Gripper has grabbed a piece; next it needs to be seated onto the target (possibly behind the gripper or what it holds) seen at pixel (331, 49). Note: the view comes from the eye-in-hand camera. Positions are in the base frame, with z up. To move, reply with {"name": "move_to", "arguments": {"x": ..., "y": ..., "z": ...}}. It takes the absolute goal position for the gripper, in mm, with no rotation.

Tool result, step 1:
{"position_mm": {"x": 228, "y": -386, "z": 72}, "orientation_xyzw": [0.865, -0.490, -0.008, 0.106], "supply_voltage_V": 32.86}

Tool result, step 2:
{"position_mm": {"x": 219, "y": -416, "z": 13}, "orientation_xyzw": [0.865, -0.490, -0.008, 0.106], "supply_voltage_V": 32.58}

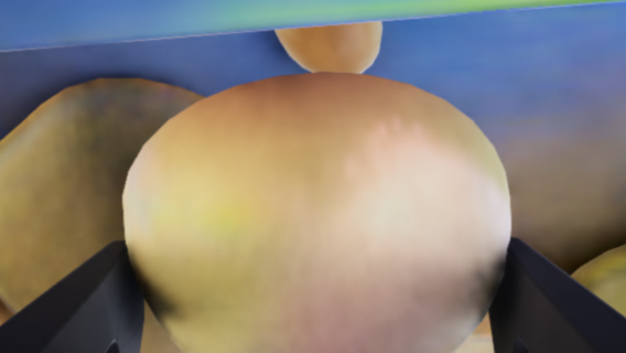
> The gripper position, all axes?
{"x": 219, "y": -416, "z": 13}

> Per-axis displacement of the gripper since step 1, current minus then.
{"x": -9, "y": -30, "z": -59}

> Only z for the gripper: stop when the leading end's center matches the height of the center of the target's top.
{"name": "move_to", "arguments": {"x": 219, "y": -416, "z": -17}}
